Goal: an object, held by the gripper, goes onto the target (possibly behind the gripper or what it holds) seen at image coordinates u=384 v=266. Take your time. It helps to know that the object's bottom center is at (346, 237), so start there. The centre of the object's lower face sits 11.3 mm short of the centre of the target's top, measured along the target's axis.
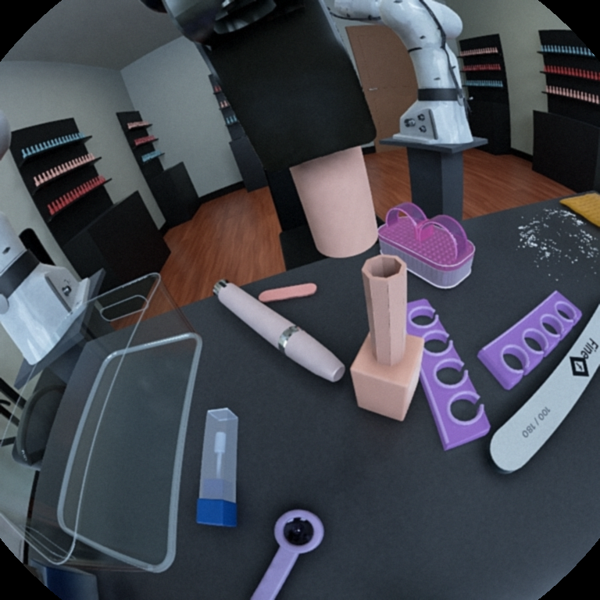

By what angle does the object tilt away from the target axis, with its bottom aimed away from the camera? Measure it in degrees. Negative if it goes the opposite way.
6
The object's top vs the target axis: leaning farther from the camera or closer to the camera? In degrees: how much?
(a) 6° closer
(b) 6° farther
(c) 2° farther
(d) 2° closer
a
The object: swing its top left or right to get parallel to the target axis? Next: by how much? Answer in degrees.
2° right
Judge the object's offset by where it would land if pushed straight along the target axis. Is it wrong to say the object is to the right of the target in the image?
Yes
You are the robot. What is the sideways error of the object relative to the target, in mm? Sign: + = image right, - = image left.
-10 mm
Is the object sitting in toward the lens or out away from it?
out
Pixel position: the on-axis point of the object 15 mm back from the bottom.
(334, 189)
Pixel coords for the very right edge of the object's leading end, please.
(377, 231)
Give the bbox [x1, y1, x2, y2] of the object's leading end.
[315, 219, 378, 257]
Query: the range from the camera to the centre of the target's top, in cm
8.0 cm
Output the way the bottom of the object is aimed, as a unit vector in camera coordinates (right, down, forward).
[0.30, 0.65, 0.69]
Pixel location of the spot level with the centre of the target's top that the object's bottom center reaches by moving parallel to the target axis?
(352, 269)
